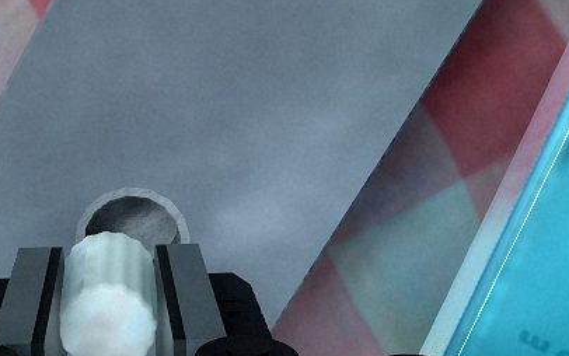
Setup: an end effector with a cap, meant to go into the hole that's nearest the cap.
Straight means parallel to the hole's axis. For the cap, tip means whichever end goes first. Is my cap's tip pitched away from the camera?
No.
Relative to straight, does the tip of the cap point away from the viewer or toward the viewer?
toward
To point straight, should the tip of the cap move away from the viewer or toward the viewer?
away
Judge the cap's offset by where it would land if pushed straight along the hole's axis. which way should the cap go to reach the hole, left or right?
right
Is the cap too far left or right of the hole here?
left
